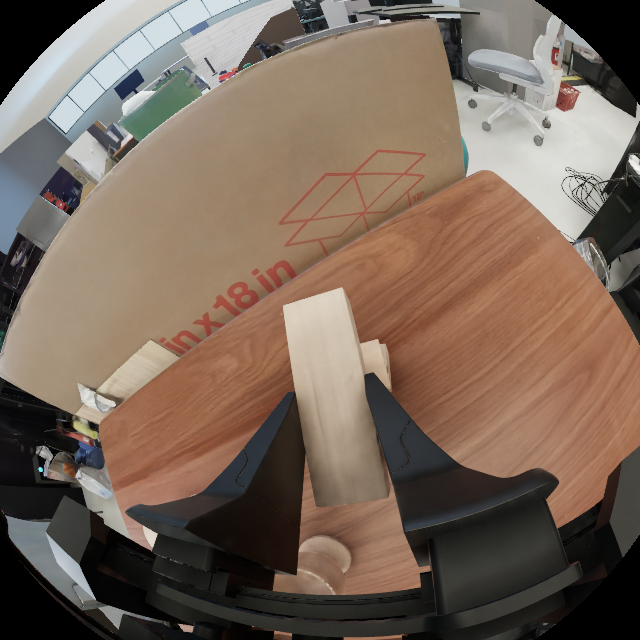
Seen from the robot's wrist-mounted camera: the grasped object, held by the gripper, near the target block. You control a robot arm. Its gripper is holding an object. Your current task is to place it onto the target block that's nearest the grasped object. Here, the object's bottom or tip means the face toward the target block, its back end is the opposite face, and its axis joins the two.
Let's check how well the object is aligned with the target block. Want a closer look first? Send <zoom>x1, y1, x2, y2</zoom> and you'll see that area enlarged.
<zoom>210, 180, 560, 530</zoom>
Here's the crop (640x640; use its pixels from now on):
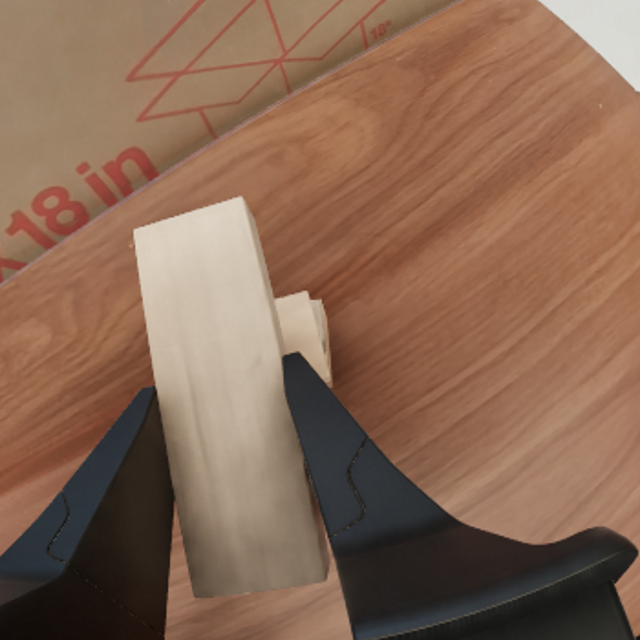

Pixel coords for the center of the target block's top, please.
[273, 344]

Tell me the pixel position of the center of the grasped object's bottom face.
[235, 397]

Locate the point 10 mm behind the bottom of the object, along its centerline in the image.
[225, 395]

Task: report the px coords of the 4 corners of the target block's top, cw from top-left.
[219, 312], [308, 288], [331, 378], [237, 401]

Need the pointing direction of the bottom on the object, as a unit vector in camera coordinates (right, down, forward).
[0.29, 0.33, 0.90]

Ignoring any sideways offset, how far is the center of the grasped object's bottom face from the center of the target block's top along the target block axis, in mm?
Can't tell exactly when looking along the axis: about 18 to 34 mm. A side view would settle it.

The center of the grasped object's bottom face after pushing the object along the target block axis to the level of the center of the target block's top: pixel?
[258, 402]

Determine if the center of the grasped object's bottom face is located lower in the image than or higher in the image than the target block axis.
lower

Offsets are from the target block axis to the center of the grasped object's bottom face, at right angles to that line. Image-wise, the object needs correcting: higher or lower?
Higher
